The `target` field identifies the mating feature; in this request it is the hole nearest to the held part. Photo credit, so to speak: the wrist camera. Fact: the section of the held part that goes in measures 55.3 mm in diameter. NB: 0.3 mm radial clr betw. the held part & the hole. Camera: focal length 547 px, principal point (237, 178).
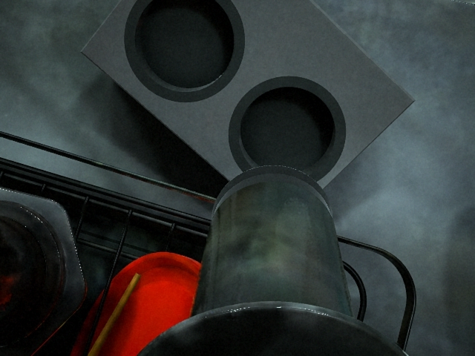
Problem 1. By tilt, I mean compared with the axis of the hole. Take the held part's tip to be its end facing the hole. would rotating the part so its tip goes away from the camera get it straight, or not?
yes
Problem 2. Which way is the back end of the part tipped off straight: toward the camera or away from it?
The back end is tipped away from the camera.
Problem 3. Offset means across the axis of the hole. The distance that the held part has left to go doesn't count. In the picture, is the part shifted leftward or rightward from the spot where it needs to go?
It's shifted leftward.
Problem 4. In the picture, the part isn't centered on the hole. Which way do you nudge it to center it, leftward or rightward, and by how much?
Rightward, 7.9 mm
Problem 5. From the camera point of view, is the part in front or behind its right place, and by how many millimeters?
Behind, 21.1 mm
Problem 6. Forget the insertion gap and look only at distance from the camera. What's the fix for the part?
Move it toward the camera.
